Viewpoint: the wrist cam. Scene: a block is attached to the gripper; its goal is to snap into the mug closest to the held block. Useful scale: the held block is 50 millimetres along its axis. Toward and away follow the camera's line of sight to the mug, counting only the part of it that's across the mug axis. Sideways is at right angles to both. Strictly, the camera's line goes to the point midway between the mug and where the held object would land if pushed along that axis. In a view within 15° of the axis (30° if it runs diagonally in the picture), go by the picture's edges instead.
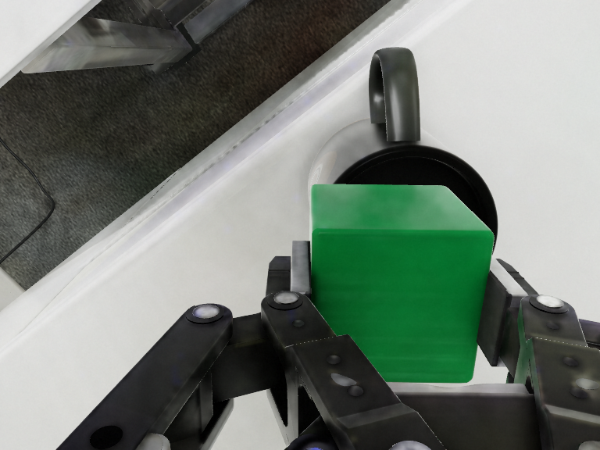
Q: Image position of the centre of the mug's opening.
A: (407, 238)
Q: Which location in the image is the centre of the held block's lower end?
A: (374, 246)
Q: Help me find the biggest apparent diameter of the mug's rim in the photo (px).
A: 168
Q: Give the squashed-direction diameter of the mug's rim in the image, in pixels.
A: 151
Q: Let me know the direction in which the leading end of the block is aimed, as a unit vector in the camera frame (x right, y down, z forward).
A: [0.01, -0.34, 0.94]
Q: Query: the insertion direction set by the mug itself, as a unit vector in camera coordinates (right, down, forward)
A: [0.00, -0.33, 0.94]
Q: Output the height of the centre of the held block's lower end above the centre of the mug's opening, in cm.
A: 4.44
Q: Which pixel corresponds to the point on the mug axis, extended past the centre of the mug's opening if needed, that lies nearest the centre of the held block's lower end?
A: (430, 279)
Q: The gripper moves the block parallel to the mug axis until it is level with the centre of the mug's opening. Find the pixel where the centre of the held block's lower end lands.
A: (360, 210)
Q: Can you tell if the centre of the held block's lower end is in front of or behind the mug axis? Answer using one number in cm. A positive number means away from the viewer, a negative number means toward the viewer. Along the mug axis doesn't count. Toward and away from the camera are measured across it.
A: -2.24
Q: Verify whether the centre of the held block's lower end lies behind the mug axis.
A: no
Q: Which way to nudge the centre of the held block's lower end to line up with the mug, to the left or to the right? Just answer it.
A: right
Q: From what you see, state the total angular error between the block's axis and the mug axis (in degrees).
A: 0.7
